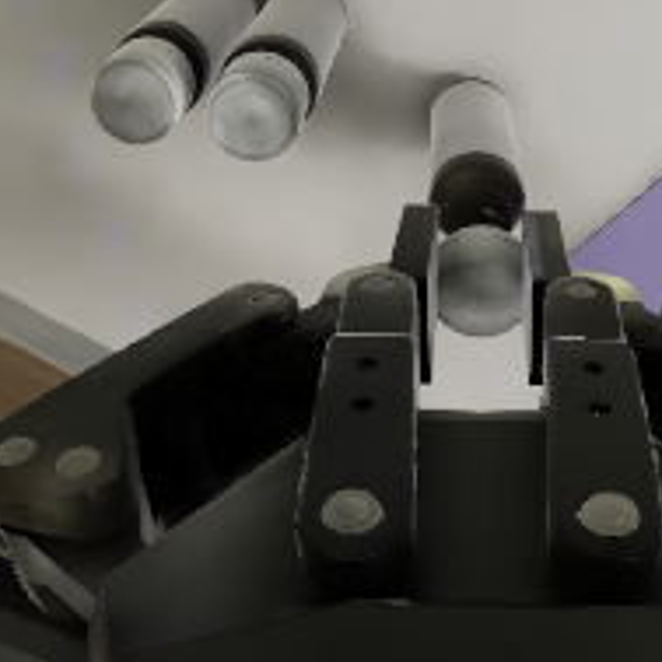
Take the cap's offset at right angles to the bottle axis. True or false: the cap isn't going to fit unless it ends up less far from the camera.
True

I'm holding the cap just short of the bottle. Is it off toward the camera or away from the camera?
It's off away from the camera.
